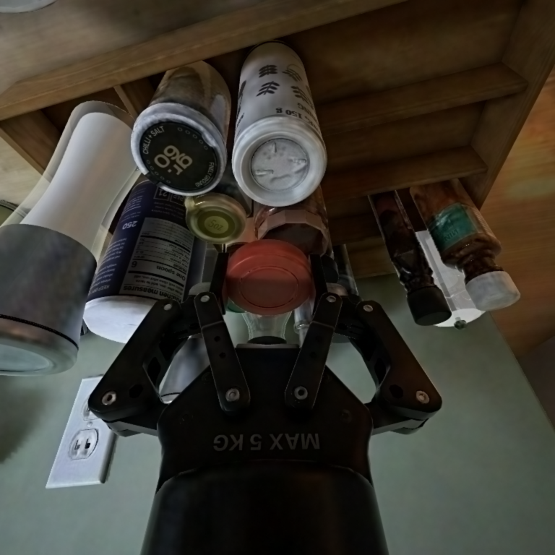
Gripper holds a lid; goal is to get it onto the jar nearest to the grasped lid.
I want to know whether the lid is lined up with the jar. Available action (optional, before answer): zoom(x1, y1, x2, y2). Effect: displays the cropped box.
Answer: zoom(190, 150, 390, 350)
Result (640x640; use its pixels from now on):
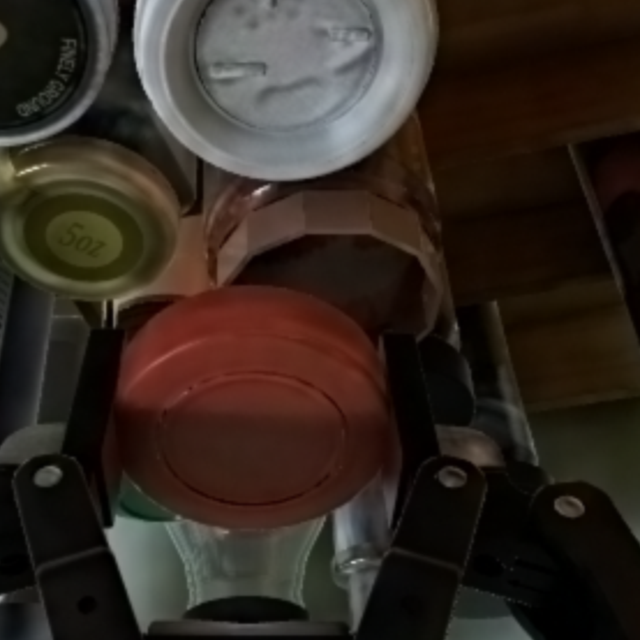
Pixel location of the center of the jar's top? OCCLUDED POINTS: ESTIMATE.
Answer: (328, 310)
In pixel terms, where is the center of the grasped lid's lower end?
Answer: (251, 393)
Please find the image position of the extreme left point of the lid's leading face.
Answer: (119, 401)
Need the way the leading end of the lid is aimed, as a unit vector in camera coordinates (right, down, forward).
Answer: [-0.03, -0.69, 0.73]
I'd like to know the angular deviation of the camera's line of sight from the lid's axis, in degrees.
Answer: 42.4°
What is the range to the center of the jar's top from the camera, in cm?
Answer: 18.9 cm
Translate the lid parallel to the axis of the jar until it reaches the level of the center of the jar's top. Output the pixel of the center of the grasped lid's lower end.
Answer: (249, 327)
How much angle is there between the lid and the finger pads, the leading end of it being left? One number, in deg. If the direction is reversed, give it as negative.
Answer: 1.0
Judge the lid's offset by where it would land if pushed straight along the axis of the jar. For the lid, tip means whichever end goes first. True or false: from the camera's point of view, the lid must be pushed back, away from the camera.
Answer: False
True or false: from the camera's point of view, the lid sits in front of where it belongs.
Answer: False
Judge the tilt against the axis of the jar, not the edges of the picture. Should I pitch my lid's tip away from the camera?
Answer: No.
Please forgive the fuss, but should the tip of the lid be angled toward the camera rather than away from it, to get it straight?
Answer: Yes
